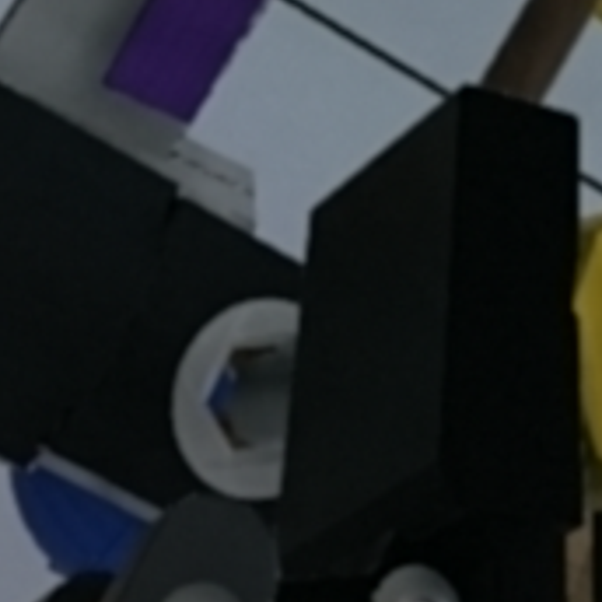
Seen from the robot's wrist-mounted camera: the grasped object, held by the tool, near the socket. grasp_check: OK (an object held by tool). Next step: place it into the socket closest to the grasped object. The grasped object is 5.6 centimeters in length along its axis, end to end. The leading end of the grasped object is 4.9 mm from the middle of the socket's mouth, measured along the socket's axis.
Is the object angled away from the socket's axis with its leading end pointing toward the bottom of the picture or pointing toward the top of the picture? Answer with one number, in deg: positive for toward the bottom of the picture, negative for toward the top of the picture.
5
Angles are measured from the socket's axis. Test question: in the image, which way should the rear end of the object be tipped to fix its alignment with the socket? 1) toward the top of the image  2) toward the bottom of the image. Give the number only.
2
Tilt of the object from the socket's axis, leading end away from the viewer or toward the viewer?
toward
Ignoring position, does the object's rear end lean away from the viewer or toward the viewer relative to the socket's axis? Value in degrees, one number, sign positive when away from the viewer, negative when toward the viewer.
3
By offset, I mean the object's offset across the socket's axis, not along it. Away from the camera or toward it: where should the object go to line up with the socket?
Away from it
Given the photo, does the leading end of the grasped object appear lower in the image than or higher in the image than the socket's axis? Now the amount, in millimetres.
0.6 mm lower
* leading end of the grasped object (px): [244, 403]
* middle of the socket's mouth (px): [263, 397]
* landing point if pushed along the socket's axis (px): [222, 401]
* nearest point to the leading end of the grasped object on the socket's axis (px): [286, 400]
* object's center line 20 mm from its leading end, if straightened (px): [348, 417]
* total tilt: 6°
